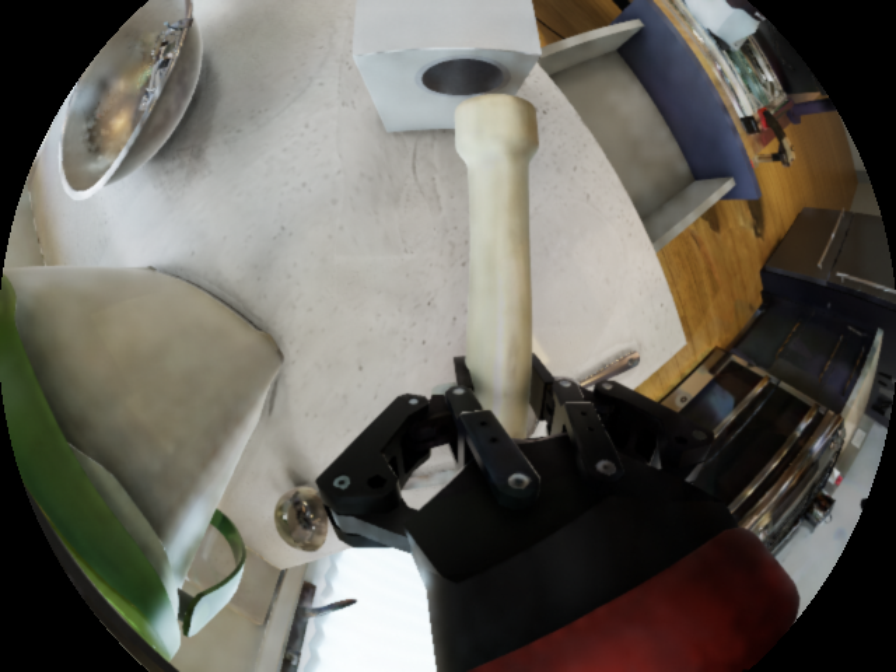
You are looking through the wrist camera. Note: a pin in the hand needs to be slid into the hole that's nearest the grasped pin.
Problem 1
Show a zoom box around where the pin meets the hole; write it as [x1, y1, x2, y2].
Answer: [290, 20, 750, 480]
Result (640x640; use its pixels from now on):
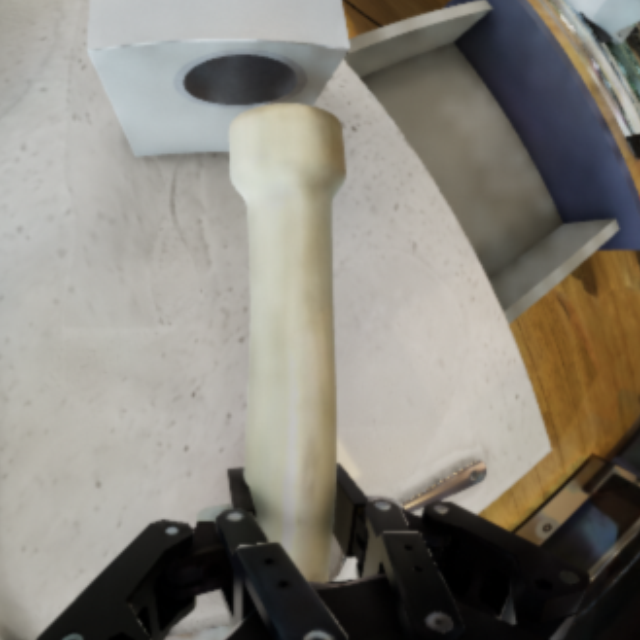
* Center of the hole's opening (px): (240, 82)
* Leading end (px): (285, 123)
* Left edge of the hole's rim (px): (184, 87)
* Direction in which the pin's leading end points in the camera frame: [-0.03, -0.95, -0.30]
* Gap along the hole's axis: 17.6 mm
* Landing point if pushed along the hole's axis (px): (282, 82)
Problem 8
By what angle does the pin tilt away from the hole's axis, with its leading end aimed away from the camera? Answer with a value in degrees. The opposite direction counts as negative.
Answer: 0
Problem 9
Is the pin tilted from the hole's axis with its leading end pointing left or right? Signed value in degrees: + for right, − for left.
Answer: 1
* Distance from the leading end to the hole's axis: 14.6 mm
